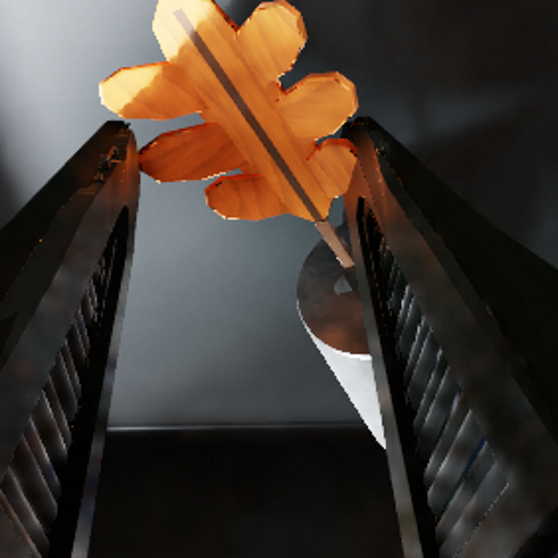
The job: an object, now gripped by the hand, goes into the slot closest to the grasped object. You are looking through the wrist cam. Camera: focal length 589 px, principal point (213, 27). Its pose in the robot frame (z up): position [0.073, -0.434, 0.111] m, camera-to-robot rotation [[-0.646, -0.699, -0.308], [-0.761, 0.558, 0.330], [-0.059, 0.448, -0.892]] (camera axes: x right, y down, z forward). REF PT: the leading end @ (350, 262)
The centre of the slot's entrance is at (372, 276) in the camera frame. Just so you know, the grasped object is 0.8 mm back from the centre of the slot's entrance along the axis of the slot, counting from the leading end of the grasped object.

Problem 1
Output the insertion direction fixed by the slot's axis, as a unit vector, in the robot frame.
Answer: [-0.97, 0.23, 0.00]
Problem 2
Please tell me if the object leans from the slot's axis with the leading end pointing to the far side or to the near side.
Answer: Far side
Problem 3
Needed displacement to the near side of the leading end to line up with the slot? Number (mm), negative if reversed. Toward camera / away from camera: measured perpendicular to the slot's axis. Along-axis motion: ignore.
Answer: 4.3
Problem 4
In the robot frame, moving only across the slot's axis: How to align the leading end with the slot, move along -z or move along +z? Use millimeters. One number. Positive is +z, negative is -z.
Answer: 3.6
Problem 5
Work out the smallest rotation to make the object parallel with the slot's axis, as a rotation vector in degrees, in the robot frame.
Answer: [1, 3, -3]
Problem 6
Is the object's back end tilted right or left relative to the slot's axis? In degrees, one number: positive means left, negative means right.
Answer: 4
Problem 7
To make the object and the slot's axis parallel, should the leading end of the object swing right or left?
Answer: Left
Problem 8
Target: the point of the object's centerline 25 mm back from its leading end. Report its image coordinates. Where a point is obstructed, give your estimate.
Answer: (289, 172)
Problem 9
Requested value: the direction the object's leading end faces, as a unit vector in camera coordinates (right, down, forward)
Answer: [0.50, 0.76, 0.40]
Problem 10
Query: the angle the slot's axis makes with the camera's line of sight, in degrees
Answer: 41
